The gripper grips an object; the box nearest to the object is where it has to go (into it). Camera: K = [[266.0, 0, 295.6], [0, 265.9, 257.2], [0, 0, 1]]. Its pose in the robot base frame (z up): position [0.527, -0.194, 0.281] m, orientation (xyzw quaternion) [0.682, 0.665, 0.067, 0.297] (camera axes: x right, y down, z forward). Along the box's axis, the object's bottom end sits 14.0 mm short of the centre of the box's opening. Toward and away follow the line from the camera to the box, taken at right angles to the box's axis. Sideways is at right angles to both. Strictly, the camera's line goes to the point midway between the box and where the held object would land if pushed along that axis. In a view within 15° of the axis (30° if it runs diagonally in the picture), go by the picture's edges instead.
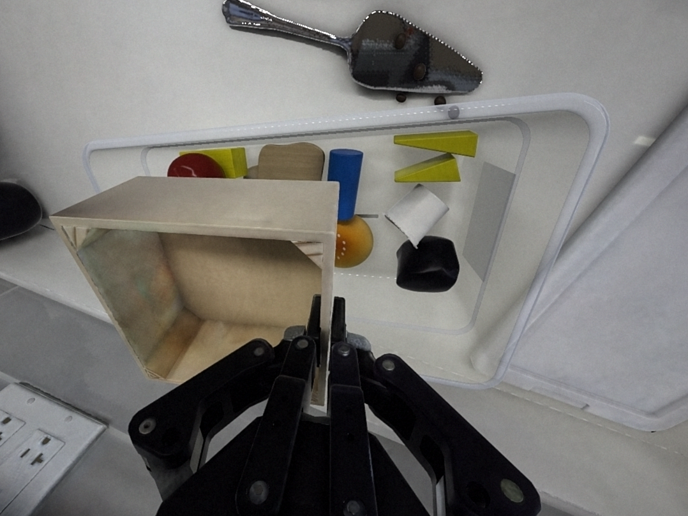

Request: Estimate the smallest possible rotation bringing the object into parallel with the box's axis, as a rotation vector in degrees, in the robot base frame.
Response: [8, -4, 0]

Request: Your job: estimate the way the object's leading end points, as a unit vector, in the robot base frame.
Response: [-0.08, -0.14, -0.99]

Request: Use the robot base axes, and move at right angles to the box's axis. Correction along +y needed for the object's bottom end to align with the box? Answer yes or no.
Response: Yes

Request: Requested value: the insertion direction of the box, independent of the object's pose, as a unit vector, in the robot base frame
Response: [0.00, 0.00, -1.00]

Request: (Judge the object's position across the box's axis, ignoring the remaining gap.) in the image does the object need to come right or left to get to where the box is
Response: right

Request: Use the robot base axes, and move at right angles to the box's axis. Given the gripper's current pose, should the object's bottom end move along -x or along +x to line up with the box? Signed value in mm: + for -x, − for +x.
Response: -9.2

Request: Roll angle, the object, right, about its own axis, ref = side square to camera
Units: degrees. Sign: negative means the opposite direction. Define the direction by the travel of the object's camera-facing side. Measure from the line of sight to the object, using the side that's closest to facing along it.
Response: -29

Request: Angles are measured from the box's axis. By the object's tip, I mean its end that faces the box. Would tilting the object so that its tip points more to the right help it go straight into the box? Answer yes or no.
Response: yes

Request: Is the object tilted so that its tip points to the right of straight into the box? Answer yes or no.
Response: no

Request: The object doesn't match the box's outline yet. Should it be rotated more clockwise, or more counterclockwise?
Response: It should be rotated more counterclockwise.

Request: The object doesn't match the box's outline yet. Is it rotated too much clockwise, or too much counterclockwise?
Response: It's rotated too much clockwise.

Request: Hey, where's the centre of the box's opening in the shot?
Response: (282, 267)

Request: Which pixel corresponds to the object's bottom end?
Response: (246, 264)

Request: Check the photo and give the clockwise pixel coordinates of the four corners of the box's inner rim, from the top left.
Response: (81, 150), (605, 106), (490, 387), (163, 327)

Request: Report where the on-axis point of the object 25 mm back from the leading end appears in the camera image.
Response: (235, 286)

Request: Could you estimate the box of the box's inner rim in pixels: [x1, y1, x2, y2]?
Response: [81, 106, 605, 387]

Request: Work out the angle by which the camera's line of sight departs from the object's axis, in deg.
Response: 41

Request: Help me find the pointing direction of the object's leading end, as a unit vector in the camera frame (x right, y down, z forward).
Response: [0.16, -0.56, 0.81]

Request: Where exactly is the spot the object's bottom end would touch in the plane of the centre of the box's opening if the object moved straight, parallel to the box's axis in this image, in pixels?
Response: (254, 255)
